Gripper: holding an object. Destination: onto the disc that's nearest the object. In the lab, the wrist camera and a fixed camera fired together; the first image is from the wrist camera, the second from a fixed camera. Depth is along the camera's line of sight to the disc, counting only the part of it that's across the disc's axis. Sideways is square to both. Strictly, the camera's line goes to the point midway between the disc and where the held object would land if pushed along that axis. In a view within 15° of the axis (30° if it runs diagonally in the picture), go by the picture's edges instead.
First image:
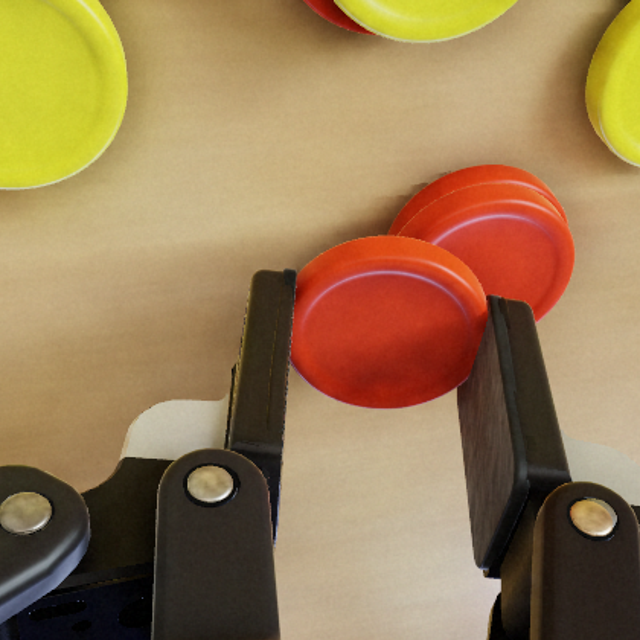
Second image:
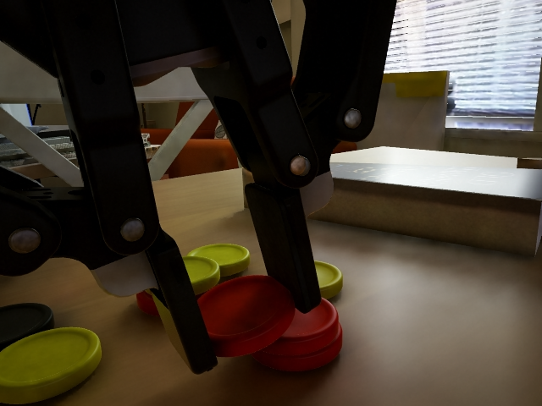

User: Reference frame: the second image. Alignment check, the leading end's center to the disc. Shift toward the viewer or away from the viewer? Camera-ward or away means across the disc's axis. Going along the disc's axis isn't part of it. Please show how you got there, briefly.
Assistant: The second image: leading end at (243, 319), disc at (289, 312)
The first image: leading end at (384, 315), disc at (484, 282)
Let g be the gap along the axis, d the offset away from the second image's camera, and s the offset to the right in the second image
s ≈ -14.3 mm
In the second image it looks -1.9 mm out along the axis: 0.87 g + 0.49 d + 0.03 s = -1.9
In the first image it looks -16.0 mm across the axis (right is positive): 0.88 d + 0.47 s = -16.0
Solving: g = 4.2 mm, d = -10.5 mm
=> Away
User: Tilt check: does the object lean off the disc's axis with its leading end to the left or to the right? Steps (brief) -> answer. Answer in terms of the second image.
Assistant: Leading end at (243, 319)
10 mm back along its center line: (235, 291)
If it were straight, that would be at (241, 288)
The difference has a component of 6.4 px to the left
At about 3.44 px/mm, that's 6.4 / 3.44 = 1.9 mm
Its rear end leans asin(1.9 / 10) = 11° that way, so its leading end points to the right
=> Right
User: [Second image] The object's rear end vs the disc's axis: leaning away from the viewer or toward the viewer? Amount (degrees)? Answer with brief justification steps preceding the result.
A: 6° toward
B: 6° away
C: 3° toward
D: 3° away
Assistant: If it were straight, the object would be seen about 60° from end-on
It's seen about 54° from end-on
Its rear end leans 60 - 54 = 6° toward the viewer, so its leading end points away from the viewer
=> A
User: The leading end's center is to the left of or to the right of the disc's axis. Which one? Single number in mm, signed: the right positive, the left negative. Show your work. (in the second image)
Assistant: Leading end at (243, 319), disc at (289, 312)
Gap along the axis ≈ 4.2 mm
Pushed straight on, it lands at (244, 332)
Its miss has a component of 45.5 px to the left
Scale that way ≈ 3.19 px/mm
Offset = 45.5 / 3.19 = 14.3 mm
=> -14.3
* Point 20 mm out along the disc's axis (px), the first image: (528, 367)
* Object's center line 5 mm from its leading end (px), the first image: (385, 337)
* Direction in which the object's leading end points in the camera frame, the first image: [0.01, -0.66, 0.75]
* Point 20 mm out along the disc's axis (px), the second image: (287, 254)
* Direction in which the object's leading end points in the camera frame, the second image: [0.22, 0.90, 0.36]
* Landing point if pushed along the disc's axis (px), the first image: (378, 299)
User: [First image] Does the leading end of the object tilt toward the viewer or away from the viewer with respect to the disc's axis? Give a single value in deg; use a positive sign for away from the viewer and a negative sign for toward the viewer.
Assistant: 5
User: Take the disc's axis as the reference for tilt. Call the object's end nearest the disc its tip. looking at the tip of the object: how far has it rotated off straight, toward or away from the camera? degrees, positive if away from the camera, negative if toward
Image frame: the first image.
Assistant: +5°
